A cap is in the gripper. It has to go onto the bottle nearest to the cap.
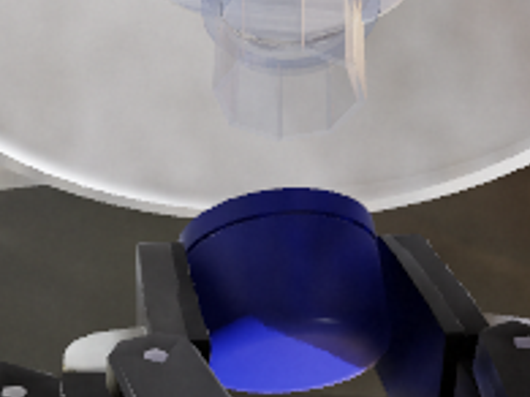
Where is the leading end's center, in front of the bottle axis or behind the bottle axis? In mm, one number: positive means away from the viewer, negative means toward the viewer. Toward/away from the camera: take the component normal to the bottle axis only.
4

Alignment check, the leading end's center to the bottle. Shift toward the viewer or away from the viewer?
Toward

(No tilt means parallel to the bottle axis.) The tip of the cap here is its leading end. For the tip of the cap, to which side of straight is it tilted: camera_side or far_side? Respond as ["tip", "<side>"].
["tip", "camera_side"]

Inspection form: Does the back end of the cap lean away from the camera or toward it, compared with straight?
The back end leans 4° away from the camera.

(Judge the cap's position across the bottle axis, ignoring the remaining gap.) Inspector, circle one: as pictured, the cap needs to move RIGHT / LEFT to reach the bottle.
Right

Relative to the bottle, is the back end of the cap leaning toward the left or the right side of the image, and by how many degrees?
Toward the right side, 7 degrees

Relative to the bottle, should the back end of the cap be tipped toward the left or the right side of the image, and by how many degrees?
Toward the left side, 7 degrees
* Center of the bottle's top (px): [289, 97]
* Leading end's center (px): [275, 238]
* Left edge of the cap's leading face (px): [178, 248]
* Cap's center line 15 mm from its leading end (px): [286, 322]
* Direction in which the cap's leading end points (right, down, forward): [-0.05, -0.89, 0.46]
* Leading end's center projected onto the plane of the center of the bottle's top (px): [276, 112]
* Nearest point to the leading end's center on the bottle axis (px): [288, 224]
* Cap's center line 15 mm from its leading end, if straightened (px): [274, 320]
